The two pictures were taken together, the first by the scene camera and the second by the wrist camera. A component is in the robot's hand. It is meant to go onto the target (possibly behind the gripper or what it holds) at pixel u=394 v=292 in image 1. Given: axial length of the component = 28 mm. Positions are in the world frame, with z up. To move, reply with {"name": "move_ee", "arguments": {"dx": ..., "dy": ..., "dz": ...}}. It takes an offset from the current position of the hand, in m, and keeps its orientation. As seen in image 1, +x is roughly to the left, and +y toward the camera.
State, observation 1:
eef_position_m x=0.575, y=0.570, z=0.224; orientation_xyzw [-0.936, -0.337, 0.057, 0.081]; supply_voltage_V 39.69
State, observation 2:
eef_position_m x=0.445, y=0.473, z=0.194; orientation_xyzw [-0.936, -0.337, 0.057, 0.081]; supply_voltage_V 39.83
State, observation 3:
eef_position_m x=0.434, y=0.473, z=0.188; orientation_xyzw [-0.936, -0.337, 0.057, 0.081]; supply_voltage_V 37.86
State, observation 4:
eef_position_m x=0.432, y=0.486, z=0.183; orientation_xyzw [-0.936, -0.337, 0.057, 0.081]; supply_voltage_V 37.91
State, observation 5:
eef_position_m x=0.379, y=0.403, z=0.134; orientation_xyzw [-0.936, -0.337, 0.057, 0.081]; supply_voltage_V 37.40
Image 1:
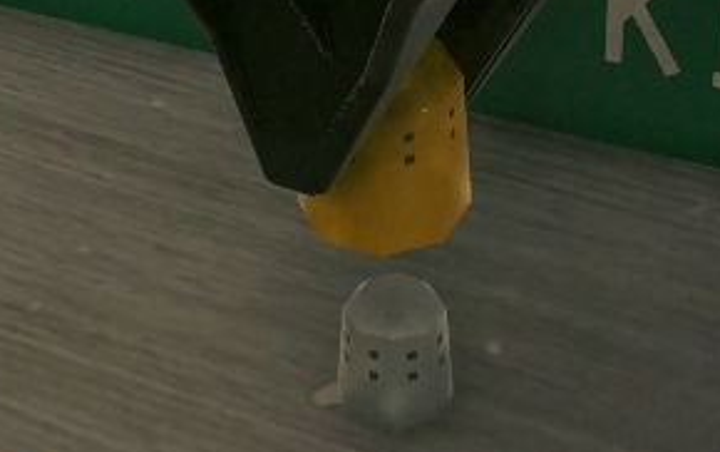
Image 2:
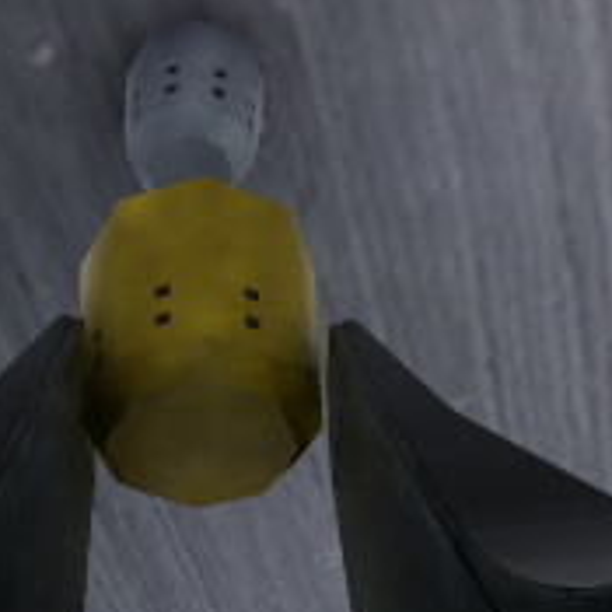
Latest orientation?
[-0.936, -0.337, 0.057, 0.081]
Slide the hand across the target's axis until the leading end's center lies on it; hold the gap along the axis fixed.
{"name": "move_ee", "arguments": {"dx": -0.002, "dy": -0.001, "dz": 0.000}}
